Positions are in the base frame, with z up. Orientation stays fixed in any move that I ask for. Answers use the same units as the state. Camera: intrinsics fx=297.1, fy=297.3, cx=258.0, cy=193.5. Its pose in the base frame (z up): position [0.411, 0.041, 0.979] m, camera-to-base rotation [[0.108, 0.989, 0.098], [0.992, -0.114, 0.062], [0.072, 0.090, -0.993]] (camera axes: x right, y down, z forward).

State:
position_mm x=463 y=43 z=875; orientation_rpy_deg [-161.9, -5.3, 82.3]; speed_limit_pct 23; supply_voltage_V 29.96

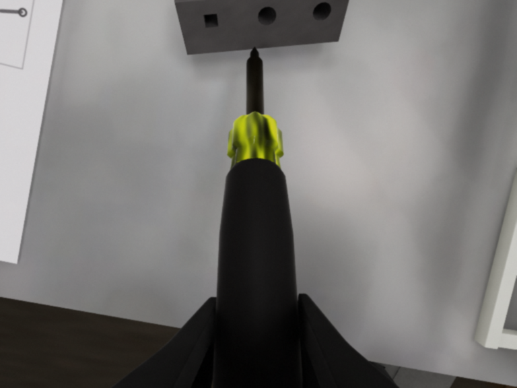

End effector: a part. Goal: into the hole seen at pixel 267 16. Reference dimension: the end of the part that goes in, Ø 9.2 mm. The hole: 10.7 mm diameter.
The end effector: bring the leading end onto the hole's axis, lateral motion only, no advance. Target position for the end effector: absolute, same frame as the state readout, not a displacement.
x=457 y=52 z=884
